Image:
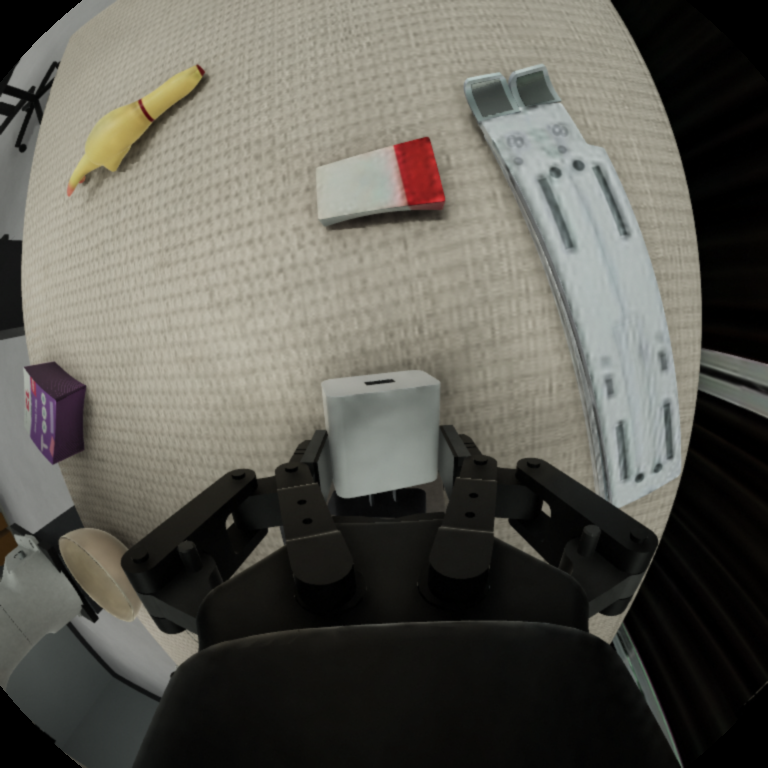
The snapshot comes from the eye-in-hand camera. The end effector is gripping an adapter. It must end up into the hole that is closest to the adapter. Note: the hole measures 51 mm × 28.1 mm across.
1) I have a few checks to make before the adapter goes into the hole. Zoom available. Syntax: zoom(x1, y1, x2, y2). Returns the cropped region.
zoom(260, 330, 500, 570)
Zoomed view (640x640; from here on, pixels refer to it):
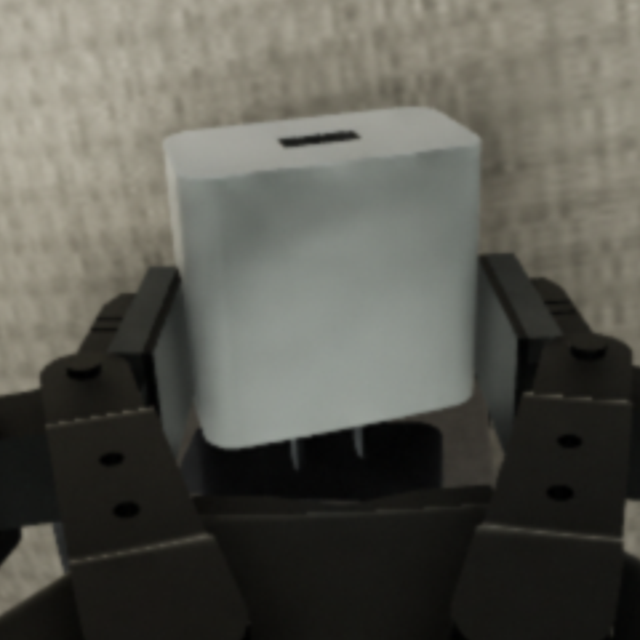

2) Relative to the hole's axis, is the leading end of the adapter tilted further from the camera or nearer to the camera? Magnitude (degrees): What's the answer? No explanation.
further, 4°

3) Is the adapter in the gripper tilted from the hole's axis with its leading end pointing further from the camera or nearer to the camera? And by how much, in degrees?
further, 4°

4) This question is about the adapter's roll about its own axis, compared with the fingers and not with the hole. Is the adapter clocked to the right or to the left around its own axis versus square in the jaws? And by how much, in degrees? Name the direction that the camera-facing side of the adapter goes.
right, 15°

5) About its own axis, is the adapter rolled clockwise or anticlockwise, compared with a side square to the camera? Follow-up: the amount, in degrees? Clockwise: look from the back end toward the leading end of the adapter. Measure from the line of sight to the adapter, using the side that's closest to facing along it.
anticlockwise, 15°

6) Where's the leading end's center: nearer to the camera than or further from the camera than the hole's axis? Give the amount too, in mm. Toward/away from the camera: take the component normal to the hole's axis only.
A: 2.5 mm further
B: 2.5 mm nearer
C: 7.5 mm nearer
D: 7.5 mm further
B

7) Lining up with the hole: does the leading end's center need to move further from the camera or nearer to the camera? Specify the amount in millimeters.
further, 2.5 mm

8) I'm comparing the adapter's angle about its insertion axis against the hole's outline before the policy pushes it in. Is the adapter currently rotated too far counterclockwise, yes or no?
Yes.

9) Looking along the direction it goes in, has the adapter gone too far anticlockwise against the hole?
Yes
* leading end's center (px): (330, 461)
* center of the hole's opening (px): (312, 457)
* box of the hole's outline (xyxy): [168, 417, 444, 500]
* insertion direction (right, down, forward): [0.04, 0.97, 0.23]
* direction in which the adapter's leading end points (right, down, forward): [0.03, 0.96, 0.29]

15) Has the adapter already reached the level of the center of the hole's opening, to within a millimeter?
yes
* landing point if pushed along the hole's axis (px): (330, 463)
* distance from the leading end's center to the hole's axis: 4.3 mm
